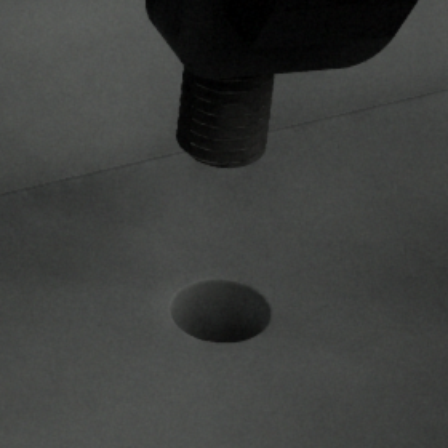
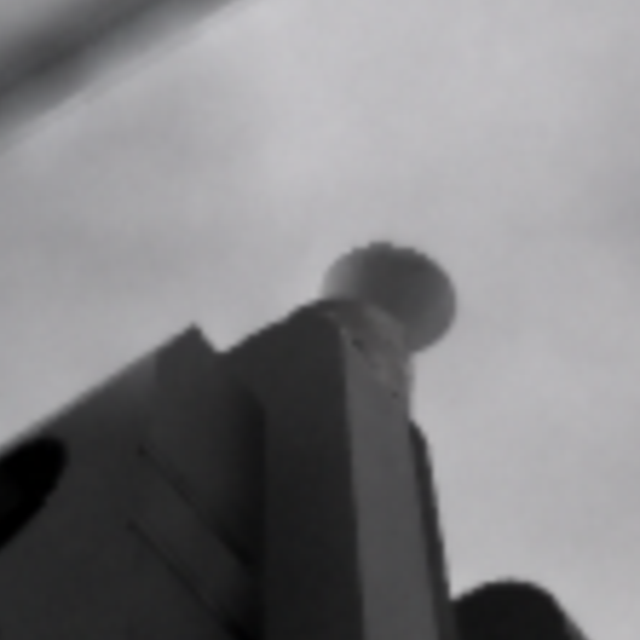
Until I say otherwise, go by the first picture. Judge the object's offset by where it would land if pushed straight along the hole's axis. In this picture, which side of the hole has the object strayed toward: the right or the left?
It has strayed toward the left.
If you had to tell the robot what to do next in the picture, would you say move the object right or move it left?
I'd say move it right.
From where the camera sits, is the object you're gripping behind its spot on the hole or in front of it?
Behind
